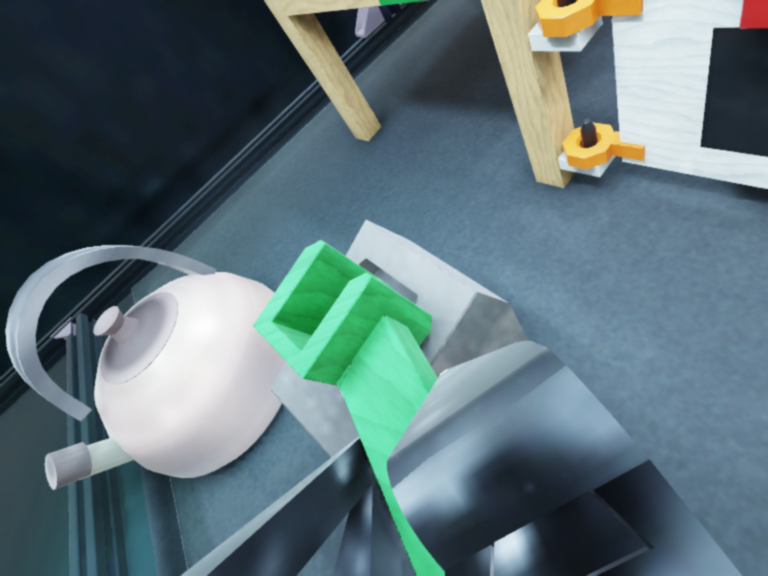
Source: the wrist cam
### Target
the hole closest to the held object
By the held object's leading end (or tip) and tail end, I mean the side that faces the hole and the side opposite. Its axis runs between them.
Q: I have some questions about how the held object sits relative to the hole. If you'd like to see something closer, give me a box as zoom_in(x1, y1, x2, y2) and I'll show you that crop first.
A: zoom_in(260, 170, 610, 520)
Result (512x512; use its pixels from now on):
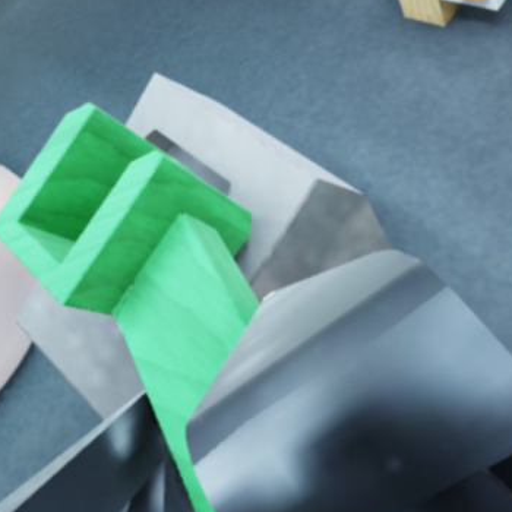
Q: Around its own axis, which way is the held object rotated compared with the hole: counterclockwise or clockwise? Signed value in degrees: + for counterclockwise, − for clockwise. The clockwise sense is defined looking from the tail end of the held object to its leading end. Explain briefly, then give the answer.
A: Across its leading end, its midline runs from (147, 298) to (221, 192)
Matched to the hole, that would run from (146, 297) to (222, 192)
So it's rolled about 1° counterclockwise
Final answer: +1
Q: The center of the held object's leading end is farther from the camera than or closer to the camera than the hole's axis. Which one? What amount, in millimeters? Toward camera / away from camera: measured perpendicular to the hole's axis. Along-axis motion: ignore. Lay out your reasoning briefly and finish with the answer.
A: Leading end at (184, 245), hole at (155, 216)
Gap along the axis ≈ 4.7 mm
Pushed straight in, it lands at (195, 245)
Its miss has a component of 42.5 px closer to the camera
Scale that way ≈ 3.69 px/mm
Offset = 42.5 / 3.69 = 11.5 mm
Final answer: closer, 11.5 mm
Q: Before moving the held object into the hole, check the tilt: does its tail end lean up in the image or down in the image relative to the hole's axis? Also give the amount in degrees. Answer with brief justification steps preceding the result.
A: Leading end at (184, 245)
30 mm back along its center line: (104, 209)
If it were straight, that would be at (97, 240)
The difference has a component of 30.8 px up in the image
At about 5.63 px/mm, that's 30.8 / 5.63 = 5.5 mm
Its tail end leans asin(5.5 / 30) = 11° that way, so its leading end points down in the image
Final answer: up, 11 degrees
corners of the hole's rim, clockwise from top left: (149, 124), (237, 187), (161, 312), (83, 241)
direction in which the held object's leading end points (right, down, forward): [0.48, 0.31, 0.82]
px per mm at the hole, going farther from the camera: 3.5
